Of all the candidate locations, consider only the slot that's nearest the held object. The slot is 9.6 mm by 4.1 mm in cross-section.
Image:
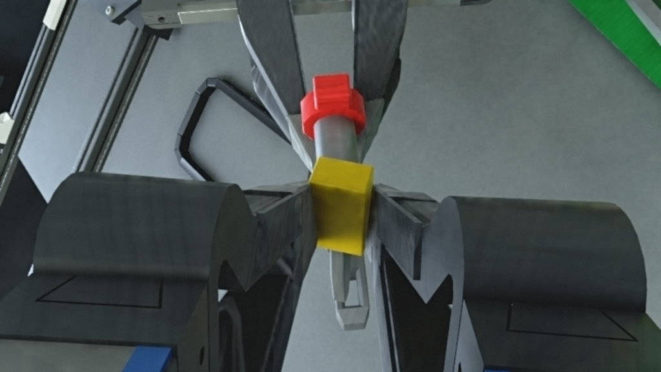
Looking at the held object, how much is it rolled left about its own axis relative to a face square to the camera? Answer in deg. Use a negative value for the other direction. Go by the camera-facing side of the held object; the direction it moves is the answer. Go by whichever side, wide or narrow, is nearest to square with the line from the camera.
14
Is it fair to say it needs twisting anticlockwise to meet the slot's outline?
Yes
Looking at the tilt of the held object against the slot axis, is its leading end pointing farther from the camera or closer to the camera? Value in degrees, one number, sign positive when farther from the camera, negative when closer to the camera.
-13
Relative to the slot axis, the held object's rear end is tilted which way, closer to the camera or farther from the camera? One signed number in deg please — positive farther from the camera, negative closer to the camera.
13
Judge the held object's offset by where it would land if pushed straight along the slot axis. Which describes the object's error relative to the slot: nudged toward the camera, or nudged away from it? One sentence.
It's nudged toward the camera.
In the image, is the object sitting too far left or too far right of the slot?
Left
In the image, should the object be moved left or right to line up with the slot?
Right
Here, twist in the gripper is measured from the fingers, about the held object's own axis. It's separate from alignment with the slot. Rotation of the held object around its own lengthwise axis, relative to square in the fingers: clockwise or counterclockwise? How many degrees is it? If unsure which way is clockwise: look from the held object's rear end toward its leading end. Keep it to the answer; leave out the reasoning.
clockwise, 11 degrees
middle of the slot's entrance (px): (351, 287)
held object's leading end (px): (341, 295)
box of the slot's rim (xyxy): [340, 269, 361, 306]
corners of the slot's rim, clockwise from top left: (340, 270), (357, 269), (361, 304), (344, 306)
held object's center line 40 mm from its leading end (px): (341, 198)
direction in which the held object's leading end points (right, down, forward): [0.01, 0.65, 0.76]
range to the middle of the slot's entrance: 16.9 cm
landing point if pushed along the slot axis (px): (341, 300)
